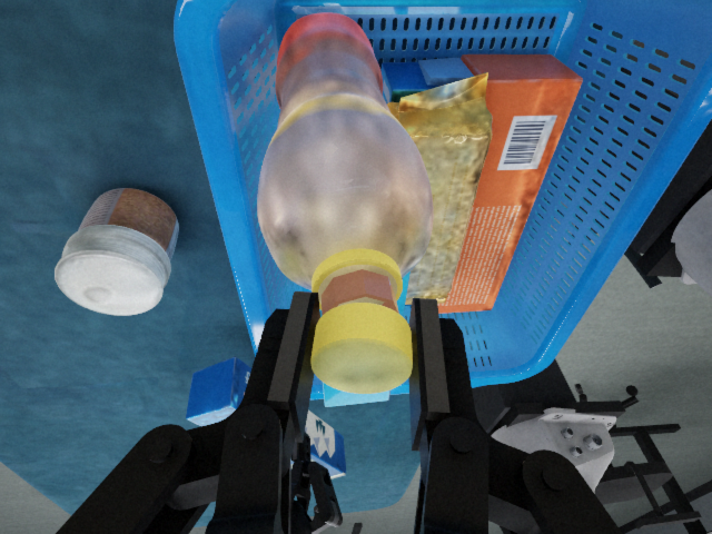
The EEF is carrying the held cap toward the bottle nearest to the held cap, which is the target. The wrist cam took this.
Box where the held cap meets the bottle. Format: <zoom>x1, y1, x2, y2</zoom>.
<zoom>290, 240, 450, 400</zoom>
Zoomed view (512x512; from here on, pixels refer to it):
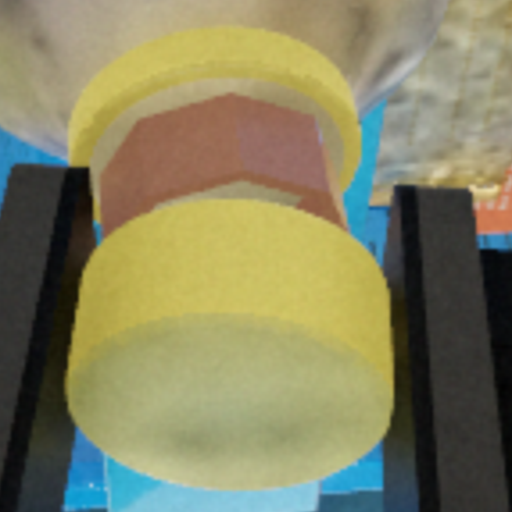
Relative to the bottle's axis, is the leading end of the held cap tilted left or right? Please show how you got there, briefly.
Leading end at (234, 290)
10 mm back along its center line: (230, 379)
If it were straight, that would be at (246, 380)
The difference has a component of 16.3 px left
At about 11.05 px/mm, that's 16.3 / 11.05 = 1.5 mm
Its rear end leans asin(1.5 / 10) = 9° that way, so its leading end points right
=> Right
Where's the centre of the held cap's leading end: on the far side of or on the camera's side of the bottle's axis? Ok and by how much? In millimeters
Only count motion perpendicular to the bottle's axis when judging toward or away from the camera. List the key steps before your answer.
Leading end at (234, 290), bottle at (229, 252)
Gap along the axis ≈ 2.8 mm
Pushed straight on, it lands at (231, 267)
Its miss has a component of 14.6 px away from the camera
Scale that way ≈ 6.22 px/mm
Offset = 14.6 / 6.22 = 2.3 mm
=> Far side, 2.3 mm
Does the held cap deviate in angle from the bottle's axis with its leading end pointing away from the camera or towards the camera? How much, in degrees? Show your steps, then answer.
Leading end at (234, 290)
10 mm back along its center line: (230, 379)
If it were straight, that would be at (246, 380)
The difference has a component of 1.5 px towards the camera
At about 5.93 px/mm, that's 1.5 / 5.93 = 0.3 mm
Its rear end leans asin(0.3 / 10) = 2° that way, so its leading end points away from the camera
=> Away, 2°
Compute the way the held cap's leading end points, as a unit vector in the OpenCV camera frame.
[0.05, -0.70, 0.71]
